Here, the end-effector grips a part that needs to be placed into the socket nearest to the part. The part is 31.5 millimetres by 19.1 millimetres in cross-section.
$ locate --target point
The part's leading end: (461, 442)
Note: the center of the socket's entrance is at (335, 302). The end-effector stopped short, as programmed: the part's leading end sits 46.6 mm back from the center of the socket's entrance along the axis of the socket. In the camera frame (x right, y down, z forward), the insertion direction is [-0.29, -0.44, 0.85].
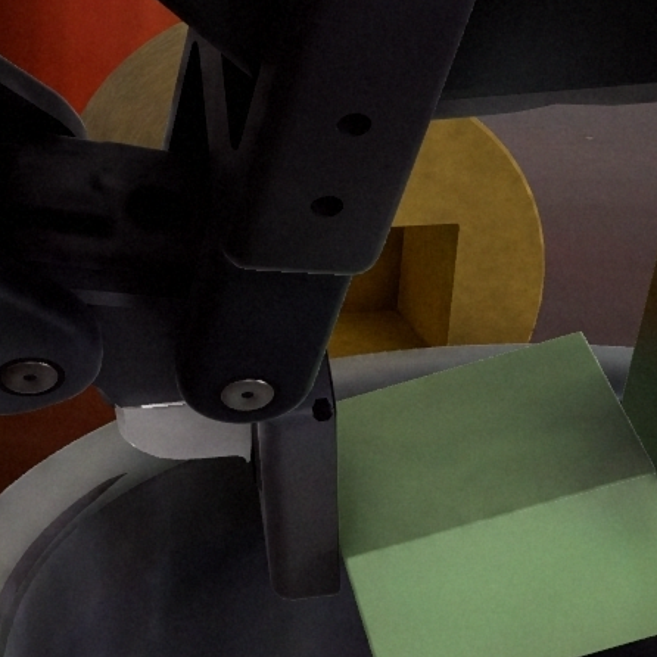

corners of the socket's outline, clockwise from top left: (219, 235), (459, 223), (444, 364), (211, 381)
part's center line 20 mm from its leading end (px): (496, 534)
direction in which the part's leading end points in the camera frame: [-0.11, -0.48, 0.87]
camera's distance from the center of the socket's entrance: 28.5 cm
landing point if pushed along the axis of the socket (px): (330, 284)
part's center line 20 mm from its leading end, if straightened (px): (532, 526)
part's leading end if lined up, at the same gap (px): (467, 461)

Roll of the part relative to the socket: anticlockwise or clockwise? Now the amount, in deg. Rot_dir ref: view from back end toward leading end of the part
19 deg anticlockwise

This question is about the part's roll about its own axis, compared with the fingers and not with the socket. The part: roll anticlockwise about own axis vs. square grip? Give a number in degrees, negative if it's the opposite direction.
12

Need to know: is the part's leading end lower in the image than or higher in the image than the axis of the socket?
higher

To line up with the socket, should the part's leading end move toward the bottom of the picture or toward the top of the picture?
down

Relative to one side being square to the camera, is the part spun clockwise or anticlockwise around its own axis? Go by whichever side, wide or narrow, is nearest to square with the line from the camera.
clockwise

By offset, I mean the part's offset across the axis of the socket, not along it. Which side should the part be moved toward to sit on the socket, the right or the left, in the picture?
right

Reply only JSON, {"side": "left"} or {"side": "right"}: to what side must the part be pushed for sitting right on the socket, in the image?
{"side": "right"}
